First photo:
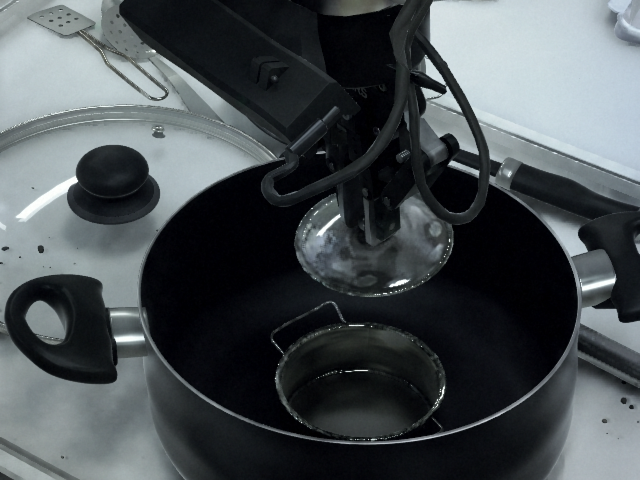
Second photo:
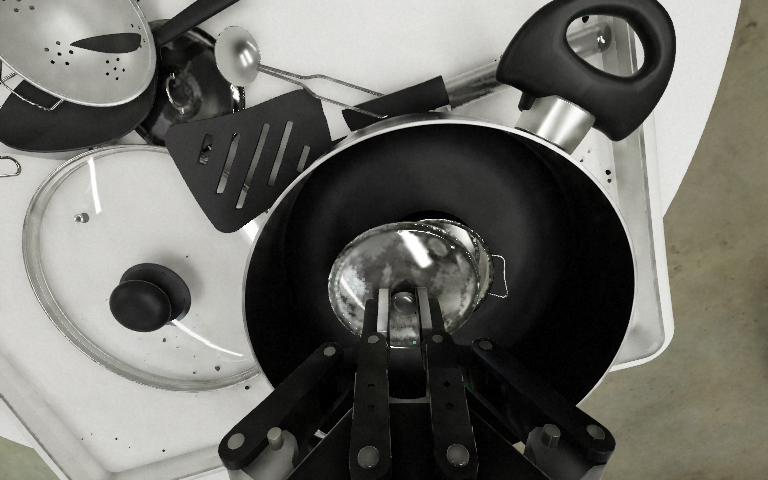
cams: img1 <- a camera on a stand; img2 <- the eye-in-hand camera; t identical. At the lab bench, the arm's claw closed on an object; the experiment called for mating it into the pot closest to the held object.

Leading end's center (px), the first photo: (374,240)
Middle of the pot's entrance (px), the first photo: (359,285)
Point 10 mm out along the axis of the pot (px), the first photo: (359,271)
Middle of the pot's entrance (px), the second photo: (437,323)
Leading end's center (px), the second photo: (404,290)
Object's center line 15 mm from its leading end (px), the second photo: (405,305)
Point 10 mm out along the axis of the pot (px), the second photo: (439,332)
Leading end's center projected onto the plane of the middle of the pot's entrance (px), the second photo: (403,286)
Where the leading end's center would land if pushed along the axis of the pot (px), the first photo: (373,247)

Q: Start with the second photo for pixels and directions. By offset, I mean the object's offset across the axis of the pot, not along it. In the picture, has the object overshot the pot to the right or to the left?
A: It has overshot to the left.

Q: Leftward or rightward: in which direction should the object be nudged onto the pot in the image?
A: Rightward

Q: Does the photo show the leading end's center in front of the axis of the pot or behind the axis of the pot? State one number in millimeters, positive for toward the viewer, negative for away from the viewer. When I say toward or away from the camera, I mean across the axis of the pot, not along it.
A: 29.5

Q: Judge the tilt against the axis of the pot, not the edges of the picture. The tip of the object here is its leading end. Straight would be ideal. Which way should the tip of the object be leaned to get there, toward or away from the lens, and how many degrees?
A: Away from the lens, 6°

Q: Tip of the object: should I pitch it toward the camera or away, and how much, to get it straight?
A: Away, 6°

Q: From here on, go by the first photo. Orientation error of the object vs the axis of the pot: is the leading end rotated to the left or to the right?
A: Right

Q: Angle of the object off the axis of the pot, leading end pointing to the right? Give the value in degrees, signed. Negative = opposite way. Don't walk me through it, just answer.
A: 4
